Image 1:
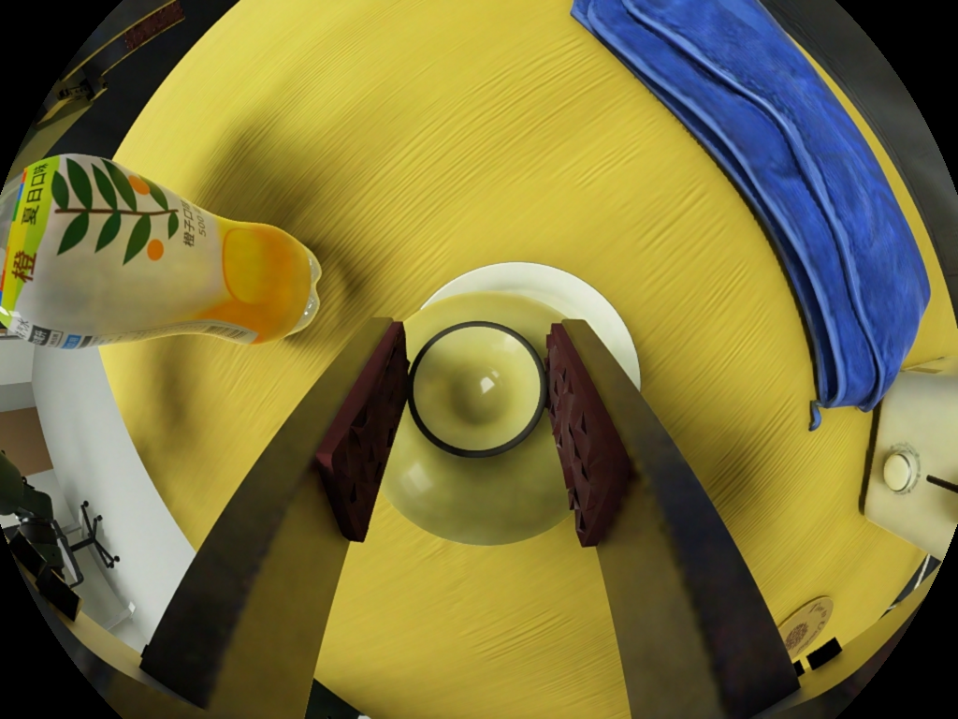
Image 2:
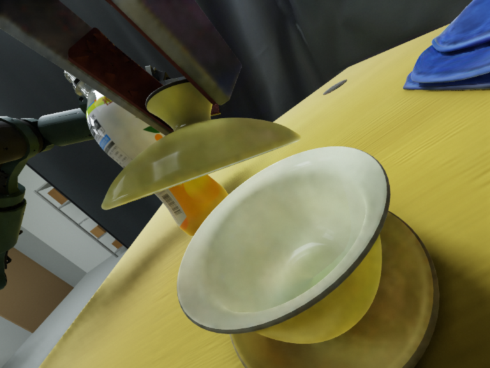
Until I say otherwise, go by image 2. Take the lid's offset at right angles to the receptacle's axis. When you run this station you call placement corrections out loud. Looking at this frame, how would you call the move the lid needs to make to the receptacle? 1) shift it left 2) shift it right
2

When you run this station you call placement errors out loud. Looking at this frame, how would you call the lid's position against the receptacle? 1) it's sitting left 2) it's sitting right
1

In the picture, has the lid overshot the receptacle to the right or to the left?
It has overshot to the left.

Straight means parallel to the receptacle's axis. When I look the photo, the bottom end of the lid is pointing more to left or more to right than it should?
left

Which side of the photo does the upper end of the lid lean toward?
The right.

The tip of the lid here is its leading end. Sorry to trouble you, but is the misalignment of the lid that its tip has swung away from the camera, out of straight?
No

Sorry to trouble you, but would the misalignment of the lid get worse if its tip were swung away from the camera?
No

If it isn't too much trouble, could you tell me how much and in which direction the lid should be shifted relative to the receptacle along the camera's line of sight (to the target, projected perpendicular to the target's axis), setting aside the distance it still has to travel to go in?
4.7 mm toward the camera

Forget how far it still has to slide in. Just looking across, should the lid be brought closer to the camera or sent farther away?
closer
